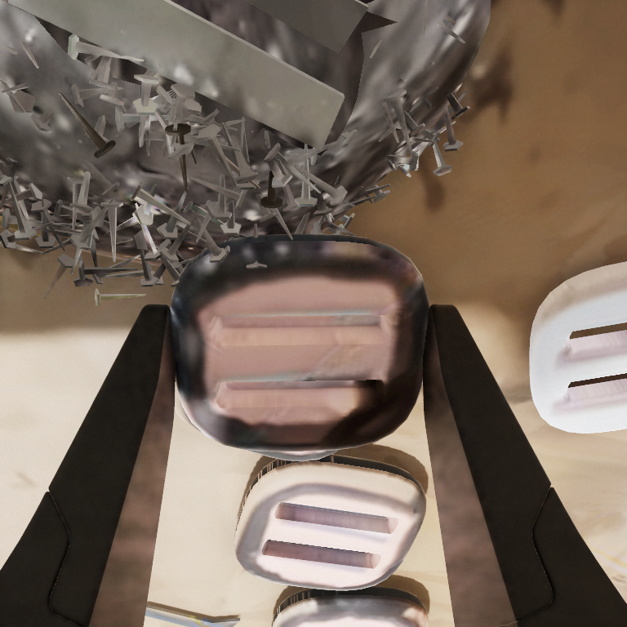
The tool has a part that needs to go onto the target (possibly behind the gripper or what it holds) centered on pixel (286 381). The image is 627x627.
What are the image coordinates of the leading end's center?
(299, 340)
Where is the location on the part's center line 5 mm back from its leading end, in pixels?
(300, 357)
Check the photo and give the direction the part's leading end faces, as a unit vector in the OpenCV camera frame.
[-0.04, -0.56, 0.83]
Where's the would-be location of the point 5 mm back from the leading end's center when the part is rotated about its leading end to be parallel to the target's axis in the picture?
(300, 357)
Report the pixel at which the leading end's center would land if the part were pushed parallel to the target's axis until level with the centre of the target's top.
(297, 308)
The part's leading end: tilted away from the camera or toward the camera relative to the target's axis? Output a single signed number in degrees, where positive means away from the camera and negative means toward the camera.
+0.4
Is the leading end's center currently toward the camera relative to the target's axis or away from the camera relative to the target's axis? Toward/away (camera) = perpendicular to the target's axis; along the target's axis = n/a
toward
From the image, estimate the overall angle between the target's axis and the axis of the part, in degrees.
0.6°
